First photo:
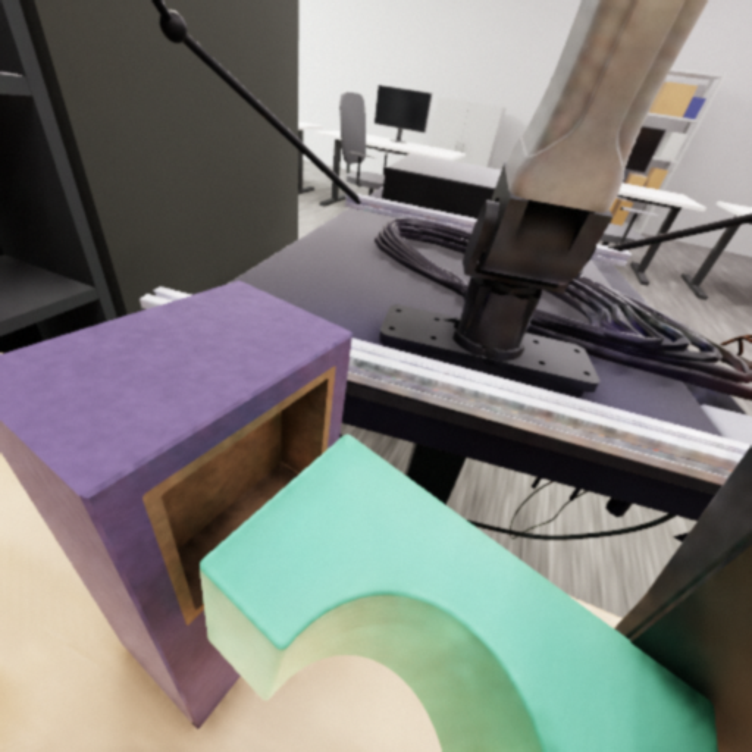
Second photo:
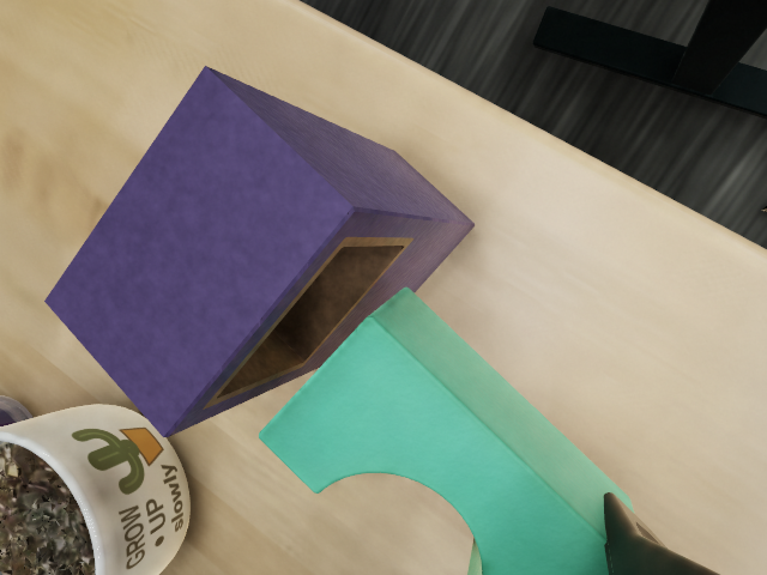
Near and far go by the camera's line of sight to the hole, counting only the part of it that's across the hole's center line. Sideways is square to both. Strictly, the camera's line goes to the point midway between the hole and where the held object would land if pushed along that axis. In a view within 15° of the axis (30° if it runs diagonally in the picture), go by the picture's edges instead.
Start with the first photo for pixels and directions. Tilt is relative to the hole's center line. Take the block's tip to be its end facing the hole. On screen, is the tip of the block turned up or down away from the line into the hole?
up
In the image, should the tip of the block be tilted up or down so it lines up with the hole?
down
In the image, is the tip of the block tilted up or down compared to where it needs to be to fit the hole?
up
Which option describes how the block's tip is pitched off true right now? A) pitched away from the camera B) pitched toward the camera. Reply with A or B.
B
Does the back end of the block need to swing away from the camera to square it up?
No
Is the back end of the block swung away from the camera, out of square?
Yes
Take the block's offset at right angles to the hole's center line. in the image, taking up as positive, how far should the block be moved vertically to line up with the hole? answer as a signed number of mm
+5.1 mm
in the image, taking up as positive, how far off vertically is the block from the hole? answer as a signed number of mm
-5.1 mm
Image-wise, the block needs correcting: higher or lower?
Higher
